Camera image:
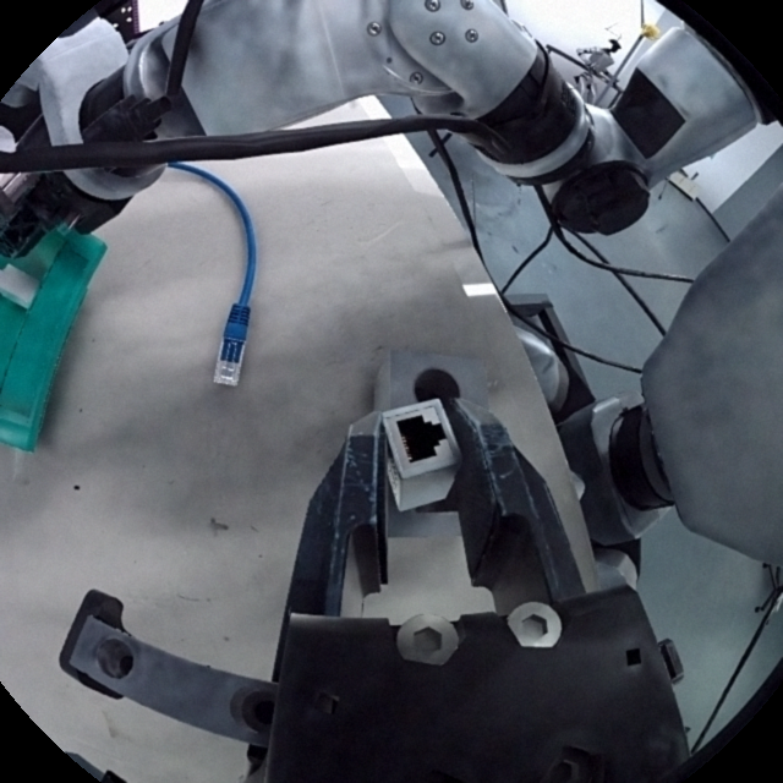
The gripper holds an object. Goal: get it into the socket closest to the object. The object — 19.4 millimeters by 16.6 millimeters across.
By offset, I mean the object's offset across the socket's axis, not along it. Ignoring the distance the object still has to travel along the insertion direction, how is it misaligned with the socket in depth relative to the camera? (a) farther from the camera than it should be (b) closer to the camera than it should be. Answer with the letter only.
b
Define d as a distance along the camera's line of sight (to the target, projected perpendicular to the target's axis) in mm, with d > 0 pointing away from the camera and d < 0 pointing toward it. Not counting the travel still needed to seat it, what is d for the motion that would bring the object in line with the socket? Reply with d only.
11.0
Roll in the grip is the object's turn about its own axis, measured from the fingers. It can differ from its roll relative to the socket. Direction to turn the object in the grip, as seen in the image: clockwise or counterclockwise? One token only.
clockwise
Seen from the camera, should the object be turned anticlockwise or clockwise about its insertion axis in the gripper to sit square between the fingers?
Clockwise
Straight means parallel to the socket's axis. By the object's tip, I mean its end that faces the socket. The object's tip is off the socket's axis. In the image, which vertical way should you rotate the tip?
Up
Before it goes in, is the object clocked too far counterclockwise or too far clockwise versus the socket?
counterclockwise
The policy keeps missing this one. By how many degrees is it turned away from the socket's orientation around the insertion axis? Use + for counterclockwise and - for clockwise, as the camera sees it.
15°
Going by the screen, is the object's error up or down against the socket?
The error is up on the screen.
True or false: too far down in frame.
False
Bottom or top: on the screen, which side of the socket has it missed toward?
top
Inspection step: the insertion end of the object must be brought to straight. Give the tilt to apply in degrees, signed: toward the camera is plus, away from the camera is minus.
9°
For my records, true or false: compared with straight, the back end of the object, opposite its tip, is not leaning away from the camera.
True
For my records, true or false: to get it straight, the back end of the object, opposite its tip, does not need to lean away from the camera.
False
